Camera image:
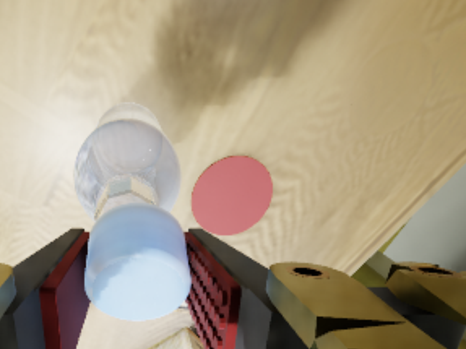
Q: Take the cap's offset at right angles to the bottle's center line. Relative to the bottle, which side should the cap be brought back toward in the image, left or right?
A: Left
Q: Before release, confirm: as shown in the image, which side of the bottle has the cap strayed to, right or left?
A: Right
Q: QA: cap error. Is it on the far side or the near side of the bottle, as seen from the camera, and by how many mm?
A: Near side, 2.2 mm
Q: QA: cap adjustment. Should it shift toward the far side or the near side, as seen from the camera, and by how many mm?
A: Far side, 2.2 mm
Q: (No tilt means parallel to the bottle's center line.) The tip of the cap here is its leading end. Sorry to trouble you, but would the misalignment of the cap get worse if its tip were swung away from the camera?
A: No
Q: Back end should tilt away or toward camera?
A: toward
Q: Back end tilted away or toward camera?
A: away
